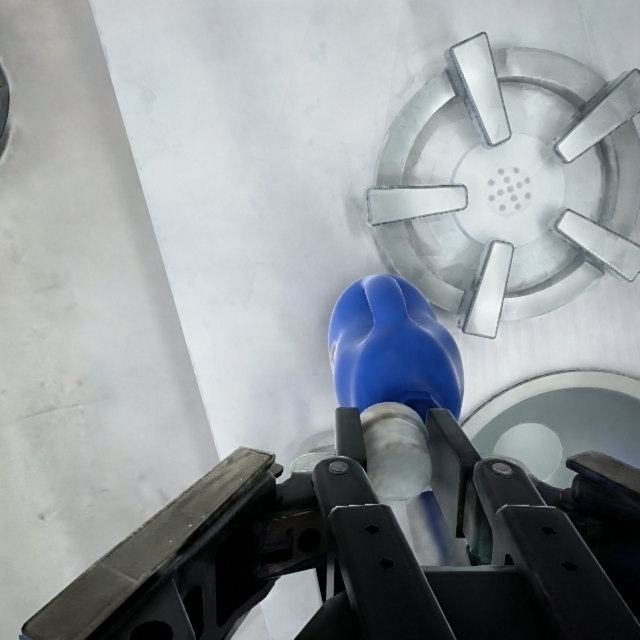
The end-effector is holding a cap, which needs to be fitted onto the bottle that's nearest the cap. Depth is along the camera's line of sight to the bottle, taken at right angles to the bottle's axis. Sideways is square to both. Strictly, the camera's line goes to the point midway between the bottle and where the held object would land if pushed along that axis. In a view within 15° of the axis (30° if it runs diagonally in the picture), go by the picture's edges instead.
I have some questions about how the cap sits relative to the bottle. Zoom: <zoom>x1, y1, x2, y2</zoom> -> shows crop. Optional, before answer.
<zoom>280, 340, 490, 550</zoom>
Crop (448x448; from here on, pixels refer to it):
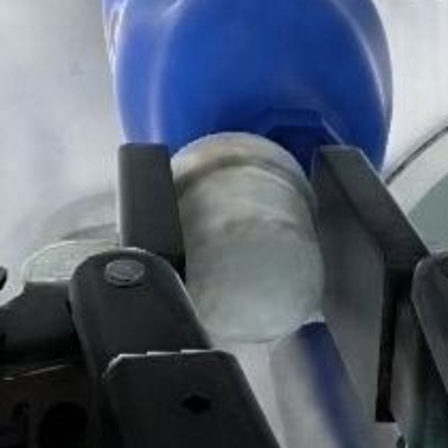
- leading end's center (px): [230, 206]
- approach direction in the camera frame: [0.00, -0.22, 0.98]
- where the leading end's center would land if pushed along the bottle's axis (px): [228, 199]
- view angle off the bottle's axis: 26 deg
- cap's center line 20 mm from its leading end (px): [250, 269]
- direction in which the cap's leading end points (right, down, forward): [-0.01, -0.22, 0.98]

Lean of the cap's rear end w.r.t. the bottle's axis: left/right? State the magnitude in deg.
0 deg

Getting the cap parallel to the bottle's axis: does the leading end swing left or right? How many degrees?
0 deg
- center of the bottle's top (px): [295, 182]
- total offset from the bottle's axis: 10.7 mm
